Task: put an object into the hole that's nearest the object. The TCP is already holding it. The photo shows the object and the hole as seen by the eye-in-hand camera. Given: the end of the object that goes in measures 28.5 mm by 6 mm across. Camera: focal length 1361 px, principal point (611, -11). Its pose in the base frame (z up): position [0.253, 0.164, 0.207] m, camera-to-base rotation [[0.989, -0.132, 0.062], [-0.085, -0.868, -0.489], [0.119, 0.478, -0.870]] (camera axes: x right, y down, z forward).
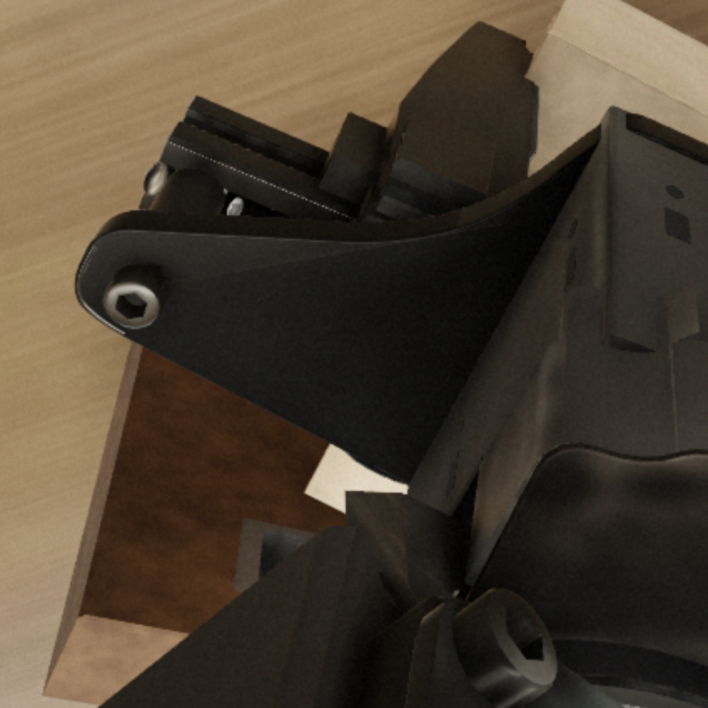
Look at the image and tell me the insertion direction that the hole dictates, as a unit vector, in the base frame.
[-0.52, -0.85, 0.00]

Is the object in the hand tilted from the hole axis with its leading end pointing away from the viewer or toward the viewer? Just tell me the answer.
Toward

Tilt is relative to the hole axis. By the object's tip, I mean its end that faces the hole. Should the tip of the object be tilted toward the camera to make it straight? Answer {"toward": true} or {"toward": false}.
{"toward": false}

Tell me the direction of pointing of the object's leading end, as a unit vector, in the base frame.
[-0.53, -0.84, 0.06]

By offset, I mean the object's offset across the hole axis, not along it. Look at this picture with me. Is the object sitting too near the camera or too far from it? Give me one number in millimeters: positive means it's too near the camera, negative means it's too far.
+2.9 mm

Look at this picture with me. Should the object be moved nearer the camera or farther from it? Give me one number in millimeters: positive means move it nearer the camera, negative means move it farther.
-2.9 mm

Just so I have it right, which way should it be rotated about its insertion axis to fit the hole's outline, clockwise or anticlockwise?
Anticlockwise

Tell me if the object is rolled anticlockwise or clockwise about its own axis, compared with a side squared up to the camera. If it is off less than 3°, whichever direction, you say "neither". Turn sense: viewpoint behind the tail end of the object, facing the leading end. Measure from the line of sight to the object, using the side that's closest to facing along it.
Anticlockwise

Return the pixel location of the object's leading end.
(388, 528)

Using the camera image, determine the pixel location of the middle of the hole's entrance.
(361, 578)

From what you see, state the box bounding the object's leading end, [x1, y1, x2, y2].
[302, 479, 472, 578]

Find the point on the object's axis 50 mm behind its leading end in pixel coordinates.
(525, 285)

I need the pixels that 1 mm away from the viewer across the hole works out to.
5.0

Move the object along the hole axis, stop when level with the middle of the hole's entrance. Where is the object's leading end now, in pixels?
(352, 590)
